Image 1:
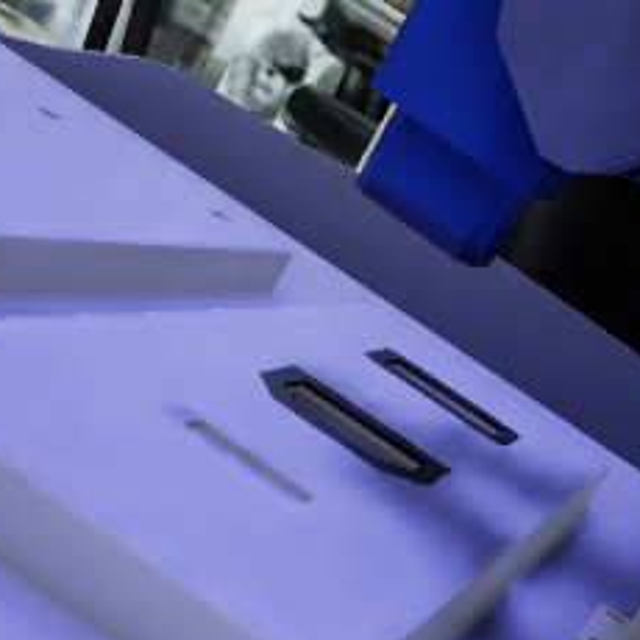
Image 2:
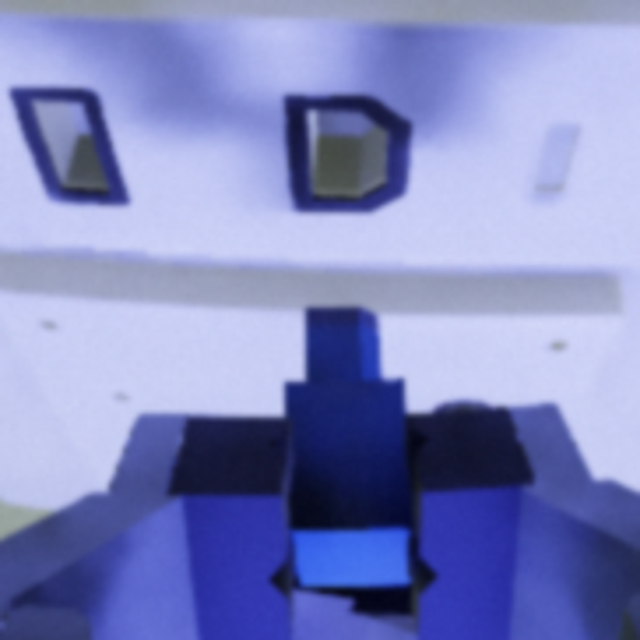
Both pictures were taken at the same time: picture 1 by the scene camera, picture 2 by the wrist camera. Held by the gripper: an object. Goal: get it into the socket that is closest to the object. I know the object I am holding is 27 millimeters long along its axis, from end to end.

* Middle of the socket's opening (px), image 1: (351, 425)
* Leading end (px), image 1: (419, 226)
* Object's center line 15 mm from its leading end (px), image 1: (487, 109)
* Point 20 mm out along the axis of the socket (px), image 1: (435, 280)
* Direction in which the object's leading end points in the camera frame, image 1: [-0.54, 0.78, 0.32]
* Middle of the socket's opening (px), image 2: (348, 159)
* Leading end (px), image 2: (343, 343)
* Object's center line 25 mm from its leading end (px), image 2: (351, 544)
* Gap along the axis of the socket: 24.2 mm
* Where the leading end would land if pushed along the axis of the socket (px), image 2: (351, 180)
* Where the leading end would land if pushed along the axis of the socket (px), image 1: (318, 404)

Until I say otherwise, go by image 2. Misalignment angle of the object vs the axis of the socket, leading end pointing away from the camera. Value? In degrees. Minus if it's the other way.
2

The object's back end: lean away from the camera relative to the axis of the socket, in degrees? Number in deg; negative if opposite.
-2

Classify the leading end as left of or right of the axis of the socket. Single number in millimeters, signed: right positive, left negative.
0.6

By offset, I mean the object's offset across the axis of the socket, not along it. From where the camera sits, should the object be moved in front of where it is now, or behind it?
in front

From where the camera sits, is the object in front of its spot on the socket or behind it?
behind

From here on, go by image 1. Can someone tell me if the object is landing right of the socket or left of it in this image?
It's landing left of it.

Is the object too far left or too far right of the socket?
left
